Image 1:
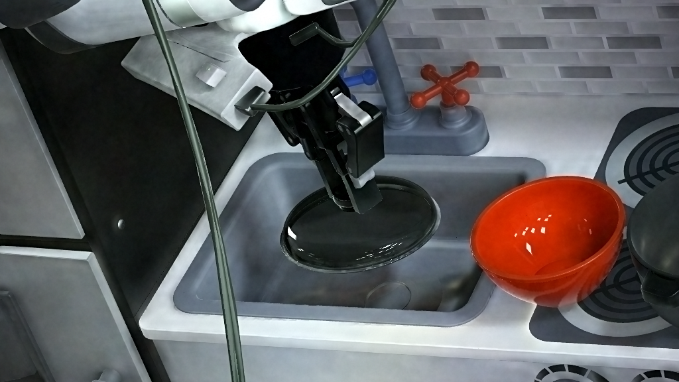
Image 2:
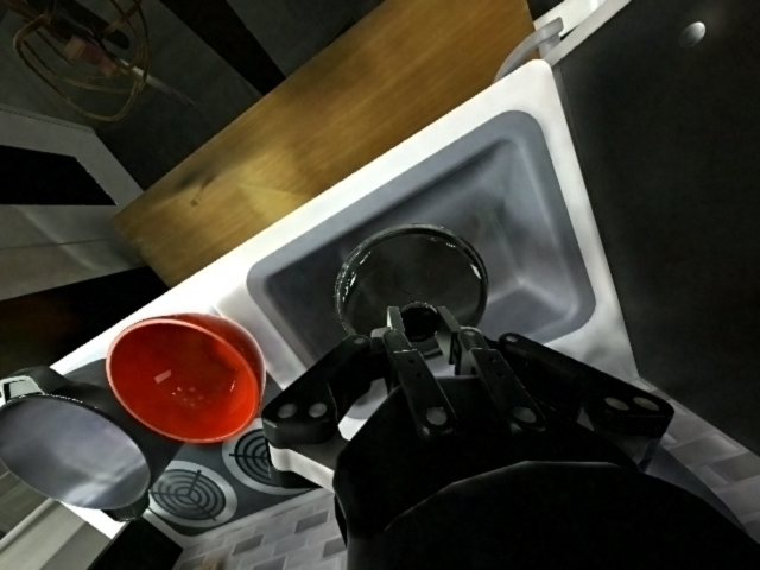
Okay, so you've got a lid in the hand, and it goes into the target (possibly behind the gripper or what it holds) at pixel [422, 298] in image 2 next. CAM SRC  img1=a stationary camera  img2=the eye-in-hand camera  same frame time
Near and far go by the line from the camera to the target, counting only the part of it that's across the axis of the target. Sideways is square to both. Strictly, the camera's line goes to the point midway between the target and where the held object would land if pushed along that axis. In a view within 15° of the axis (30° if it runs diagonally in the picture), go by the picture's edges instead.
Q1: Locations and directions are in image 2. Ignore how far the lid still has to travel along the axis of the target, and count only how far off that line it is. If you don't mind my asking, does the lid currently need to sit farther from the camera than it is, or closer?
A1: farther
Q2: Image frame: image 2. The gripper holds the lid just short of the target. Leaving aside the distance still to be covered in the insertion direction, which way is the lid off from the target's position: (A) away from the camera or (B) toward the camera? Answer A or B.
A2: B
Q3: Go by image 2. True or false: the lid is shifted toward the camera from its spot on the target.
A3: True
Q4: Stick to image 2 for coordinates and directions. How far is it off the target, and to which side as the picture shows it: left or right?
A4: 8.7 mm to the left
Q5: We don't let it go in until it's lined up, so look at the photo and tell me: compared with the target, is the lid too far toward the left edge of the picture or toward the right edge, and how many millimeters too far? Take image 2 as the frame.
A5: Toward the left edge, 8.7 mm
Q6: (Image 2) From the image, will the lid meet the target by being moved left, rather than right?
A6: No
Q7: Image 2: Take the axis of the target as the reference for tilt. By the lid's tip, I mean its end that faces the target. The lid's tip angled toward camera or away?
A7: toward
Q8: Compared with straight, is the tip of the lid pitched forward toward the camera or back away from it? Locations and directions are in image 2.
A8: The tip is pitched forward toward the camera.
